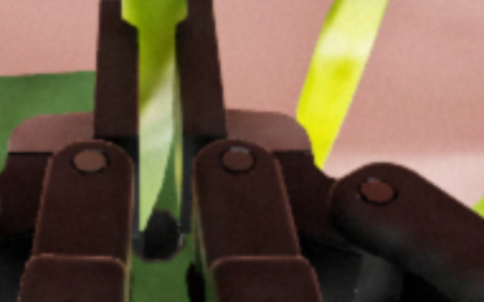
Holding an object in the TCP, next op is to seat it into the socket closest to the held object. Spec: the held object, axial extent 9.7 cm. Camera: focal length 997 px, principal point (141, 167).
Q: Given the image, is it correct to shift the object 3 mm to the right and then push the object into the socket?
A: Not yet. Swing the object's back end 12° nearer to the camera, pivoting on its leading end. Then make that move, and slide it straight in.
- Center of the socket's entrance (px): (155, 235)
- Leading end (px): (140, 229)
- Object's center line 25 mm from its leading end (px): (145, 150)
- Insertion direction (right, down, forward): [-0.01, 0.48, 0.88]
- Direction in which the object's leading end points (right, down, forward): [-0.03, 0.65, 0.76]
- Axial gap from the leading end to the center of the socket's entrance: 2 mm
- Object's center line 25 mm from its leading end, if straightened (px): (141, 173)
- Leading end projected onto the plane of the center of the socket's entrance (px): (140, 233)
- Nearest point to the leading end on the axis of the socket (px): (155, 231)
